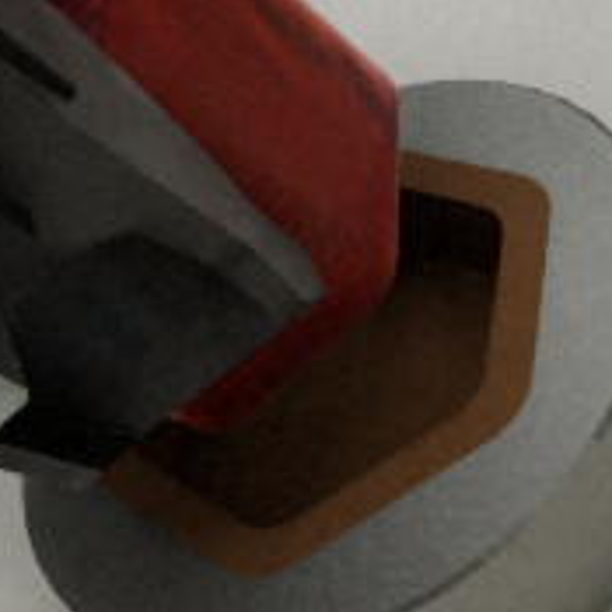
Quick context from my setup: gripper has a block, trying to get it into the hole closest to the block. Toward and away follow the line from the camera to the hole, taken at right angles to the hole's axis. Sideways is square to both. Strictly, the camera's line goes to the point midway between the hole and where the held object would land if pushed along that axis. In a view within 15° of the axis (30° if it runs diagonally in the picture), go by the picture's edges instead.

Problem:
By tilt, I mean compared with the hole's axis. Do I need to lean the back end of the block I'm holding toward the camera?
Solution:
No.

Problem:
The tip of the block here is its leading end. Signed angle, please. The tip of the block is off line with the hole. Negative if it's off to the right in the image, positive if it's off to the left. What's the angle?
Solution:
-14°

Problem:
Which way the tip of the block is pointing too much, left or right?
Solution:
It points too much to the right.

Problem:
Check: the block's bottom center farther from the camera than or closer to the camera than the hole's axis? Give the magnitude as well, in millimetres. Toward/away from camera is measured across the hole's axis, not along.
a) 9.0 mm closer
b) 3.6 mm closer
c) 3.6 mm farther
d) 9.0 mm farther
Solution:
d
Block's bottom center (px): (239, 233)
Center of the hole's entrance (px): (306, 337)
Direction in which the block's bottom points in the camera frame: [0.60, 0.27, 0.75]
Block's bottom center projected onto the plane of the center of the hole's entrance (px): (281, 287)
